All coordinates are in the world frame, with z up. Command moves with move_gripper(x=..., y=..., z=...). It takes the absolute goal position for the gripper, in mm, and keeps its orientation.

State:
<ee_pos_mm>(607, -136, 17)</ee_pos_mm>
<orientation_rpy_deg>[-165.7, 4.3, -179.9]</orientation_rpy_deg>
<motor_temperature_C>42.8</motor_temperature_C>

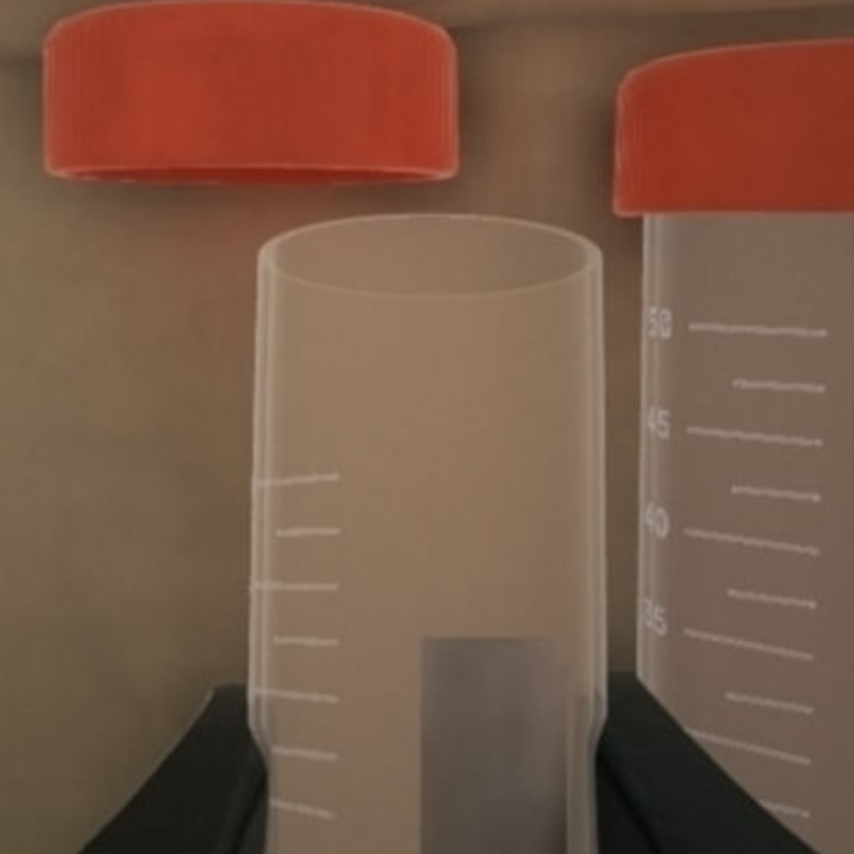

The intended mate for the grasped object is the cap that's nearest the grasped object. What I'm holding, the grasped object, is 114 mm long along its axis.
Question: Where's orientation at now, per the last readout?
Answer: [-165.7, 4.3, -179.9]

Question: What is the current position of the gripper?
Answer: (607, -136, 17)
